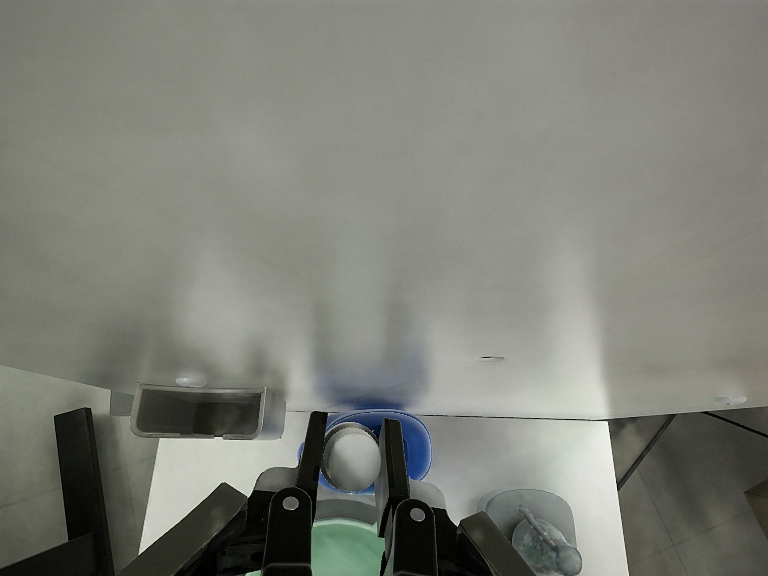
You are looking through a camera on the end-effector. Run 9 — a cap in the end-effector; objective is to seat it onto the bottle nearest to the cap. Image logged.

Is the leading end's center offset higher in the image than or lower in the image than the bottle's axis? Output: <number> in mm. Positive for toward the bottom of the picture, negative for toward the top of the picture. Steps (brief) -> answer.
Leading end at [348, 454], bottle at [384, 453]
Gap along the axis ≈ 2.7 mm
Pushed straight on, it lands at [348, 454]
Its miss has a component of 1.2 px toward the bottom of the picture
Scale that way ≈ 2.61 px/mm
Offset = 1.2 / 2.61 = 0.5 mm
So: +0.5
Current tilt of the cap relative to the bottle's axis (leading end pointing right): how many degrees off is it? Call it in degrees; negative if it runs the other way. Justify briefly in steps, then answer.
Leading end at [348, 454]
20 mm back along its center line: [353, 459]
If it were straight, that would be at [350, 456]
The difference has a component of 3.4 px right
At about 2.8 px/mm, that's 3.4 / 2.8 = 1.2 mm
Its rear end leans asin(1.2 / 20) = 3° that way, so its leading end points left
So: -3
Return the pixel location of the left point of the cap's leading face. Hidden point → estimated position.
[316, 455]
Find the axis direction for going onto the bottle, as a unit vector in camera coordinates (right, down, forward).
[-0.10, 0.33, 0.94]
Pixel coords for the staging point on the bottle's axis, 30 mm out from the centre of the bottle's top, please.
[393, 455]
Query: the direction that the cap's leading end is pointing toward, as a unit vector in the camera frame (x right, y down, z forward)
[-0.16, 0.27, 0.95]
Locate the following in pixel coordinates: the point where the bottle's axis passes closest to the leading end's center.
[385, 453]
